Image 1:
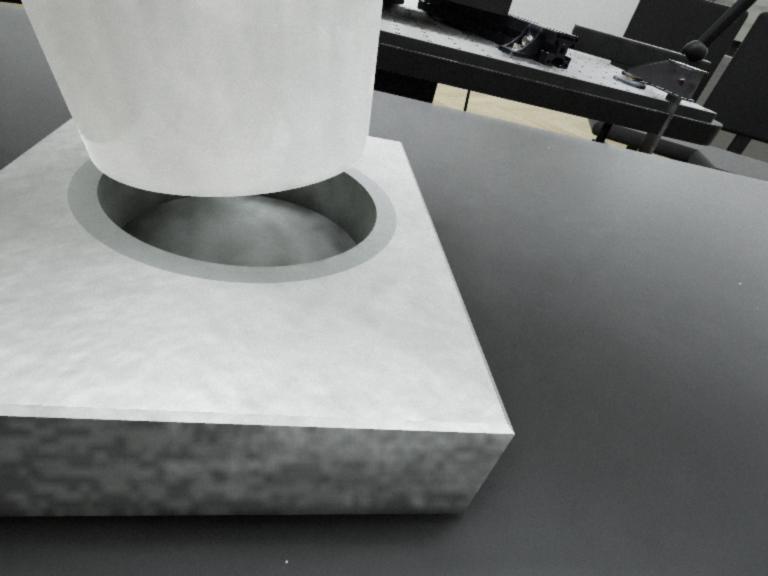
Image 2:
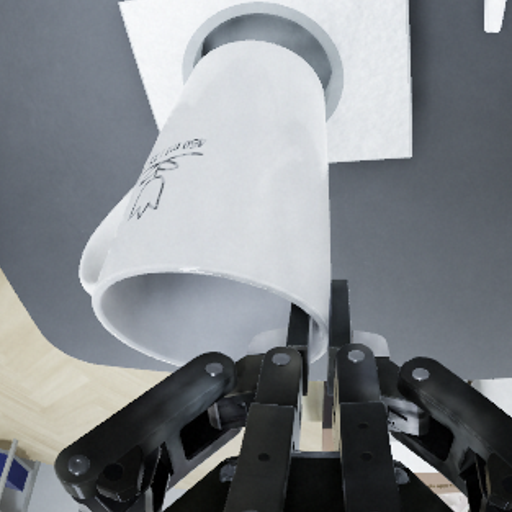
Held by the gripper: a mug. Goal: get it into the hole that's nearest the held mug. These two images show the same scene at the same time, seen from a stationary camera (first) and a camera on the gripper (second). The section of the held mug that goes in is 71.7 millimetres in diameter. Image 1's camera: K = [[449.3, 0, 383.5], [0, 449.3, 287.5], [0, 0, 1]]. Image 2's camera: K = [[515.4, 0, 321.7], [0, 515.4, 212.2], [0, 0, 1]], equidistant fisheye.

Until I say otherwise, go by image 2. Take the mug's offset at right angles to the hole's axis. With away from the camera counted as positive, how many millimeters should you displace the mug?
-4.0 mm
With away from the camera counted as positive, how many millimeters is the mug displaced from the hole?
4.0 mm
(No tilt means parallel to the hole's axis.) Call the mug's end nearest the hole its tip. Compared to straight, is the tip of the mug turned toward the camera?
Yes
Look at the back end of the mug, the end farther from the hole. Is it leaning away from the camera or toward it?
Away
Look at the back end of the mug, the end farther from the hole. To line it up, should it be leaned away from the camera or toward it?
Toward it
